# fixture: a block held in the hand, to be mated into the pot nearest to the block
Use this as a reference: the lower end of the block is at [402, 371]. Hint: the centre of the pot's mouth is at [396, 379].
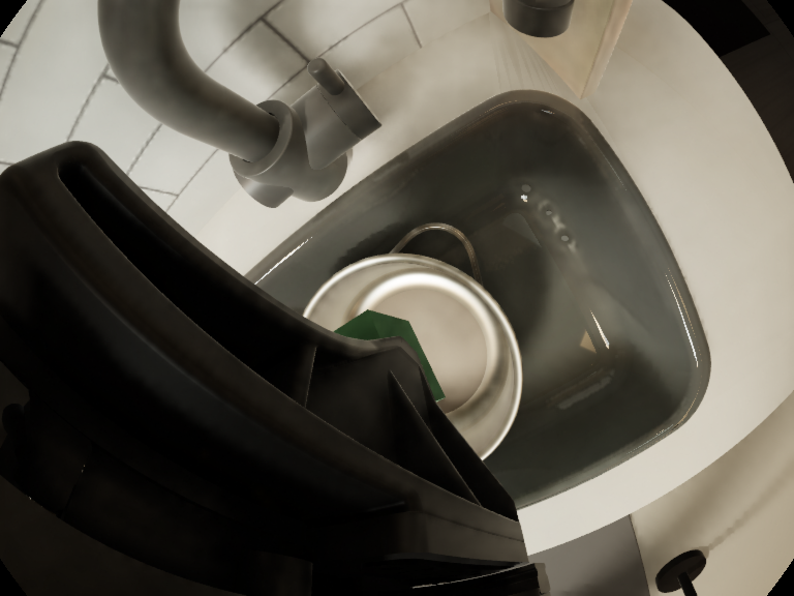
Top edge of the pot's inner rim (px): [395, 259]
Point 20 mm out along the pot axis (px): [381, 393]
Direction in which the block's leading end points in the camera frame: [0.43, 0.17, 0.89]
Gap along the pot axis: 9 mm
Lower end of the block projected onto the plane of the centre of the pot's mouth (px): [408, 366]
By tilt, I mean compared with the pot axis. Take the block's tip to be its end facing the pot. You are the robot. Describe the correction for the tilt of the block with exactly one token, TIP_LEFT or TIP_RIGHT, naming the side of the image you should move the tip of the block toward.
TIP_LEFT
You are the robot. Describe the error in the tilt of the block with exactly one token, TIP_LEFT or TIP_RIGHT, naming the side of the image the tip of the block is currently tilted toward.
TIP_RIGHT
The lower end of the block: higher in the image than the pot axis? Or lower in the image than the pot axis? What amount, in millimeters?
Higher, 7 mm
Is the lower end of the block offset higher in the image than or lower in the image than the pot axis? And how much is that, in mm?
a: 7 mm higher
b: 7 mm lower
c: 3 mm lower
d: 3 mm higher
a
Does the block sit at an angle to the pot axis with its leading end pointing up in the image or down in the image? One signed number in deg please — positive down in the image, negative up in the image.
13
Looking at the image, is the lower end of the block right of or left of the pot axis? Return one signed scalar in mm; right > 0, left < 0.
6
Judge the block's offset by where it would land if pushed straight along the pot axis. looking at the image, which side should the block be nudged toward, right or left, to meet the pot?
left
